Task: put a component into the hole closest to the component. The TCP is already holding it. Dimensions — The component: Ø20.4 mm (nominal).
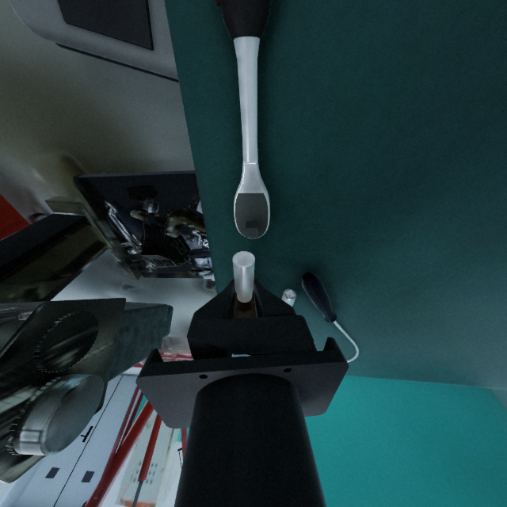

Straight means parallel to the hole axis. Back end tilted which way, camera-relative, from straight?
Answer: Toward the camera.
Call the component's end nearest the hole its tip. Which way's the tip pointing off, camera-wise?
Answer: Away from the camera.
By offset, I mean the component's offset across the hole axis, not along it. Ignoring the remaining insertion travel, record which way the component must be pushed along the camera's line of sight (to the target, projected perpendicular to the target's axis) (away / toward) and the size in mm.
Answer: Toward, 8.3 mm
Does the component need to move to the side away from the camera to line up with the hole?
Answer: No
